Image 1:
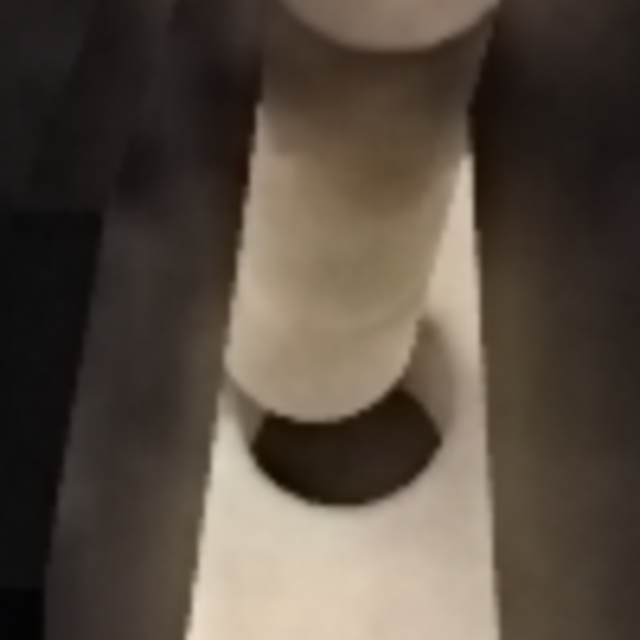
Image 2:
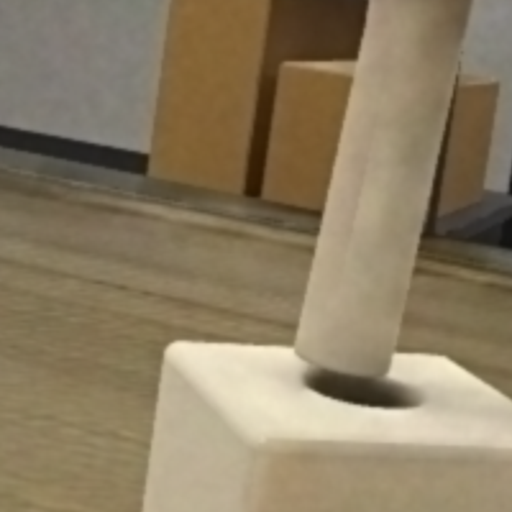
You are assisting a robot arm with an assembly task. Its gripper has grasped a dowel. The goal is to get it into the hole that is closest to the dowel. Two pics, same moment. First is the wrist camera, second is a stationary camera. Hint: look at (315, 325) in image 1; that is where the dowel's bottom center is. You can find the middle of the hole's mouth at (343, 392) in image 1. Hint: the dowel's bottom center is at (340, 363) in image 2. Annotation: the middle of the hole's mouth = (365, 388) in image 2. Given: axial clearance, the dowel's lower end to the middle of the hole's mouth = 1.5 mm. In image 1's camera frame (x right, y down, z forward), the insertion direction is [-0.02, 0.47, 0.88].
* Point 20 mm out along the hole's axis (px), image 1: (335, 254)
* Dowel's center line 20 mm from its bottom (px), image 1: (340, 187)
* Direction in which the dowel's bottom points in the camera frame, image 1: [-0.09, 0.45, 0.89]
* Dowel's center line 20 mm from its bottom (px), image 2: (388, 148)
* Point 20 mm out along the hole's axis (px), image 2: (398, 169)
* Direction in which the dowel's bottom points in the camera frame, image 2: [-0.21, 0.97, 0.08]
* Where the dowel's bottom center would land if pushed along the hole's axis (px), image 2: (338, 379)
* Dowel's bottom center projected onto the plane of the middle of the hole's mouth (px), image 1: (316, 335)
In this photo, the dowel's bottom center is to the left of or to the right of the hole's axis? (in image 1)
Left
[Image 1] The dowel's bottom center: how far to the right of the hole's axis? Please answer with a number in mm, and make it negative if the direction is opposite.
-1.0
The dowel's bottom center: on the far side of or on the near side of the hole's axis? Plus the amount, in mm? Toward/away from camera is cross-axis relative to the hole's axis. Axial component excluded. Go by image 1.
2.7 mm to the far side
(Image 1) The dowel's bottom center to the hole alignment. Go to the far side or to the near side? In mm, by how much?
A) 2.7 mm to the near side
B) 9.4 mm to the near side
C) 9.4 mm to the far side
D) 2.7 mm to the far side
A
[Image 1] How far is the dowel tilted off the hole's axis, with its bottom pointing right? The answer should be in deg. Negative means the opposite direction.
-4
